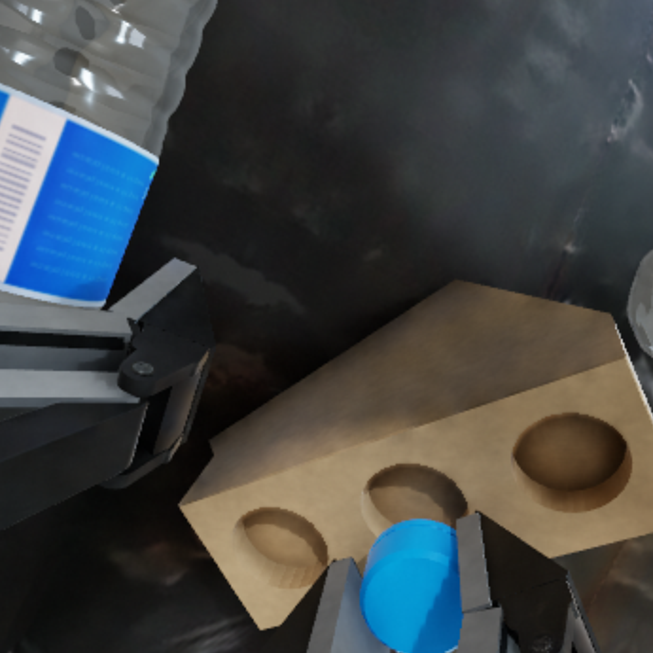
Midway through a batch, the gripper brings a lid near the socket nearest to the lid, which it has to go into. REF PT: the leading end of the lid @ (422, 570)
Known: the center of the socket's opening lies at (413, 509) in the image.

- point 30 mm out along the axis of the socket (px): (396, 590)
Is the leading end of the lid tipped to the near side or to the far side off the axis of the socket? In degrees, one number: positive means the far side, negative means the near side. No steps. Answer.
10.3
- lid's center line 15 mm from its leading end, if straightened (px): (415, 614)
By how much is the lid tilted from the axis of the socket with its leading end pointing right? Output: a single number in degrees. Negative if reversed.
-2.0
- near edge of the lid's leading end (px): (432, 519)
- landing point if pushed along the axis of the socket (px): (429, 534)
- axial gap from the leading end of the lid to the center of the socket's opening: 14.0 mm
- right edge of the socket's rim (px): (468, 522)
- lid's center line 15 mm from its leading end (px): (419, 606)
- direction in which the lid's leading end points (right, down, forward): [0.12, -0.19, 0.97]
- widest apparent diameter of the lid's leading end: 114 px
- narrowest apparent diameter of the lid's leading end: 100 px
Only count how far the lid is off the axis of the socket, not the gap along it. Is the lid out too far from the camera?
Yes
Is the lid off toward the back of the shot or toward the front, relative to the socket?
Toward the back
